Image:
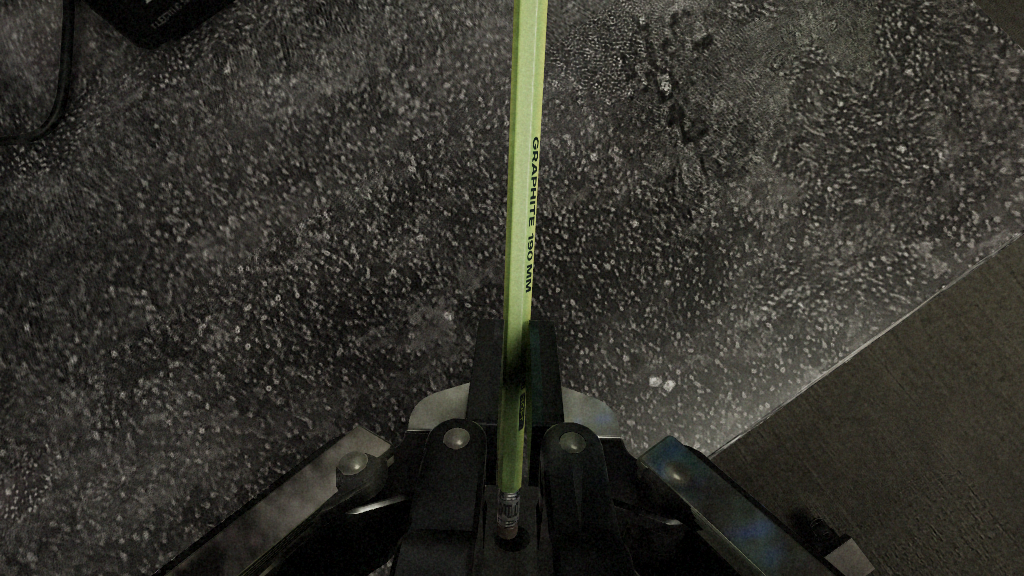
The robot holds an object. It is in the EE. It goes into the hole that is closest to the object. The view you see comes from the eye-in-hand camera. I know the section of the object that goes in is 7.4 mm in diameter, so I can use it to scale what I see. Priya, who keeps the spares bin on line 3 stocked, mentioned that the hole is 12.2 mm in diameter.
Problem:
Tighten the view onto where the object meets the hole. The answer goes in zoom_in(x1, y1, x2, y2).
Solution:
zoom_in(430, 426, 580, 576)
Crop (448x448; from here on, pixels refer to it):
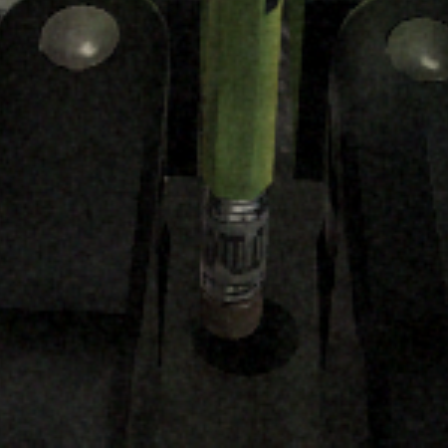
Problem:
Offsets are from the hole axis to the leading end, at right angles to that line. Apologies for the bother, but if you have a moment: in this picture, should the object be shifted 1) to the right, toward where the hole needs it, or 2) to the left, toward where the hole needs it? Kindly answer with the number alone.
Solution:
1
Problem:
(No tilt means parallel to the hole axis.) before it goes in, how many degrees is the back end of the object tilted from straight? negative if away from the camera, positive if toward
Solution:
+5°
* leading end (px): [230, 316]
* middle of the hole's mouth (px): [244, 333]
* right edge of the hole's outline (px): [299, 337]
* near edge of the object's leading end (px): [228, 342]
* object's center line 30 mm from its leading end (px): [240, 95]
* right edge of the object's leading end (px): [261, 318]
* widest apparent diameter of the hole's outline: 110 px
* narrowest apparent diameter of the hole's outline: 81 px
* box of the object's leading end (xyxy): [200, 292, 261, 341]
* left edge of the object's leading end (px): [199, 314]
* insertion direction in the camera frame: [-0.05, 0.97, 0.25]
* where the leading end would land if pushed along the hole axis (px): [229, 331]
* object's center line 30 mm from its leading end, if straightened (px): [243, 78]
